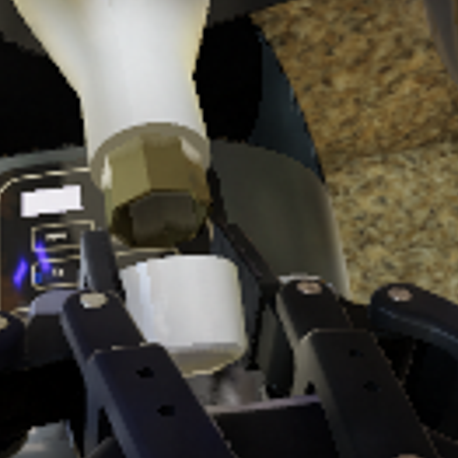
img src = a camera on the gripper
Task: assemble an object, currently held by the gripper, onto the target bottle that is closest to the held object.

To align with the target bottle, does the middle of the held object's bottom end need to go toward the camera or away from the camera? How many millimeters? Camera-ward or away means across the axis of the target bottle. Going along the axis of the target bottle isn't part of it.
7.3 mm toward
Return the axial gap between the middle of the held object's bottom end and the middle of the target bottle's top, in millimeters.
12.3
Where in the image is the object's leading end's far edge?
(175, 299)
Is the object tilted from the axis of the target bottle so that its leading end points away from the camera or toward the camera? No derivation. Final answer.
Toward
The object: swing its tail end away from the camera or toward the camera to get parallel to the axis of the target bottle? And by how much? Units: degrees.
11° toward
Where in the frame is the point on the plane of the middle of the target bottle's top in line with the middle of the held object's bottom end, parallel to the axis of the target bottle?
(164, 237)
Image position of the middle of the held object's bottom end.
(171, 280)
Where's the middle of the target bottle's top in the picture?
(160, 220)
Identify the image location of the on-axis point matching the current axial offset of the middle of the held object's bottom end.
(167, 264)
